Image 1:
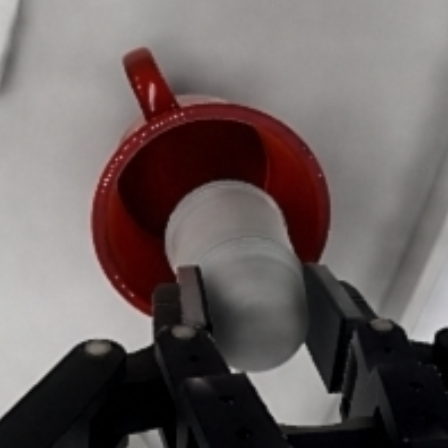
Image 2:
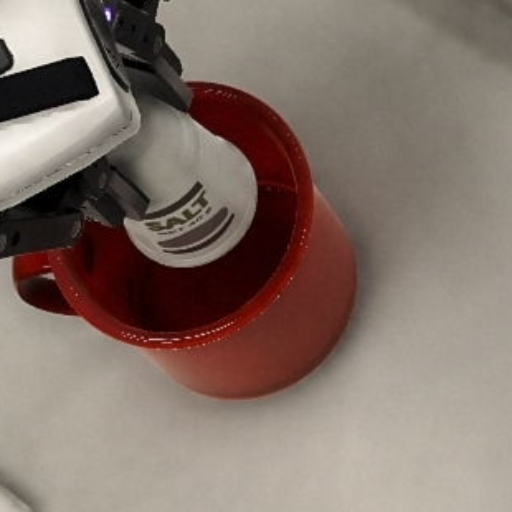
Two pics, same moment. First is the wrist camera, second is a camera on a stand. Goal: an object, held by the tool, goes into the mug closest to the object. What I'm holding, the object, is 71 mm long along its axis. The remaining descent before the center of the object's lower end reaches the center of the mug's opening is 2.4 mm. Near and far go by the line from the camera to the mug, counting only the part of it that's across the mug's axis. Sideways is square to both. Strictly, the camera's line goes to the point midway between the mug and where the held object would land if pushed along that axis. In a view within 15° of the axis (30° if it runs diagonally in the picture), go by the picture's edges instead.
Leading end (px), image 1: (226, 239)
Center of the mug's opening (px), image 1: (215, 226)
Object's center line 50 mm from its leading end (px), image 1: (250, 299)
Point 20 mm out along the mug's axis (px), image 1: (223, 246)
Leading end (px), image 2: (190, 201)
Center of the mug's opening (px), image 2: (177, 211)
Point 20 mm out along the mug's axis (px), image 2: (158, 190)
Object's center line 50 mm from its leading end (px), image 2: (140, 148)
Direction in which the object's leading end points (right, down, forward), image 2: [0.34, 0.34, 0.88]
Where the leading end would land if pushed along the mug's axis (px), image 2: (192, 203)
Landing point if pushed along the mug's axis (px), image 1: (225, 236)
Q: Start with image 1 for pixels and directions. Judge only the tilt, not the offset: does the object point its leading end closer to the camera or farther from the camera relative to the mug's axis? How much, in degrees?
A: Farther, 0.7 degrees
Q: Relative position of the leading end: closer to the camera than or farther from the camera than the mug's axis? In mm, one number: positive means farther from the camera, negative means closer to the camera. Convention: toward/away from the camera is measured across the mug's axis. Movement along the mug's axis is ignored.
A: 5.4
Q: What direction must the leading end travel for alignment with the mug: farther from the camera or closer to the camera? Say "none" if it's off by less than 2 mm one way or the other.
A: Closer
